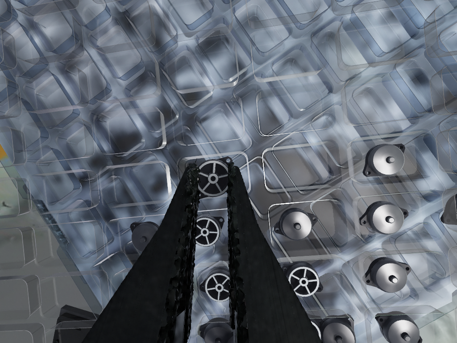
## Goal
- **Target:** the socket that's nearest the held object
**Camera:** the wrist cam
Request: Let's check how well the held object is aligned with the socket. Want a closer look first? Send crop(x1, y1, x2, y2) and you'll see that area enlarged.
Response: crop(130, 110, 280, 260)
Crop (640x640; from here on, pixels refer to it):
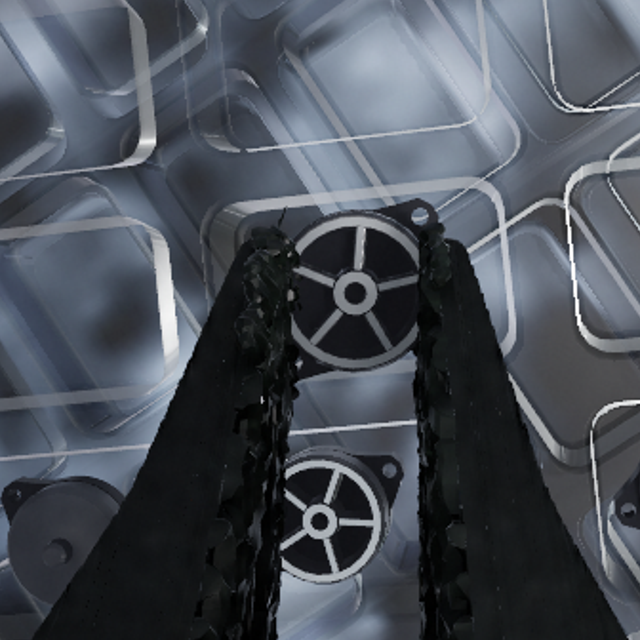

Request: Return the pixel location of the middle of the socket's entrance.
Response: x=359, y=282

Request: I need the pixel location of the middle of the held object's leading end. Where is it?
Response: x=357, y=288

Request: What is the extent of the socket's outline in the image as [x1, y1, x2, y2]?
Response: [201, 169, 522, 392]

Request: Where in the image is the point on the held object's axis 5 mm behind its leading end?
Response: x=355, y=291

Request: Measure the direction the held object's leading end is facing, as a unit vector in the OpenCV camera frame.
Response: [-0.03, -0.06, 1.00]

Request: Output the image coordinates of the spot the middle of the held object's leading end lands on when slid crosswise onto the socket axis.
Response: x=340, y=286

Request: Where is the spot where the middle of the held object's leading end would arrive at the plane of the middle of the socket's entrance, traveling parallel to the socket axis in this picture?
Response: x=374, y=284

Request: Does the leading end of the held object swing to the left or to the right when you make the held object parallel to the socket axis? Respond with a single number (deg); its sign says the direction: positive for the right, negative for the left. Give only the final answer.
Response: +7.1

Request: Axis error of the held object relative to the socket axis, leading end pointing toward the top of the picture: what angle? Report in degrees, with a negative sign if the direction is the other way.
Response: +3.1

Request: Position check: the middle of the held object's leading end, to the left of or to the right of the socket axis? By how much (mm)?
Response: 2.1 mm right
